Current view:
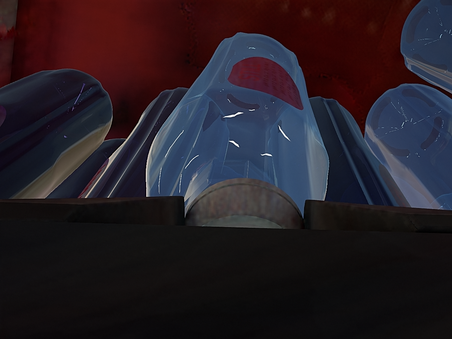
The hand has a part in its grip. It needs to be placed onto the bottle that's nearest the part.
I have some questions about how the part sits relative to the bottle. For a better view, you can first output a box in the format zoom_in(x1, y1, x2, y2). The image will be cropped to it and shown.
zoom_in(140, 129, 350, 339)
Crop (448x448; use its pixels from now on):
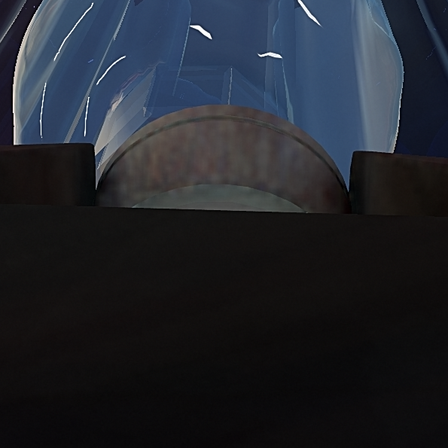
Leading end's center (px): [221, 221]
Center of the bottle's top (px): [189, 199]
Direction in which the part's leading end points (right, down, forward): [0.05, -0.39, 0.92]
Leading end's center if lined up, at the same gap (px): [188, 207]
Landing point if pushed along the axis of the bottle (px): [222, 212]

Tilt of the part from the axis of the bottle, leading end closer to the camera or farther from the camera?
Closer

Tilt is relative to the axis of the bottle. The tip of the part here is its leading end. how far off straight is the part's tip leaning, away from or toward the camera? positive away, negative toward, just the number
-3.2°

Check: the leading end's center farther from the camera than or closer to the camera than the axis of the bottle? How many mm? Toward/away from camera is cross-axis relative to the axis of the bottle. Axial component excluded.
Farther, 1.2 mm

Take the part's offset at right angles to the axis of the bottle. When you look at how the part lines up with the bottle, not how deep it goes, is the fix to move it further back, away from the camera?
No

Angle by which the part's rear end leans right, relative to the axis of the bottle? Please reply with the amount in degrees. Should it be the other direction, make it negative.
+1.5
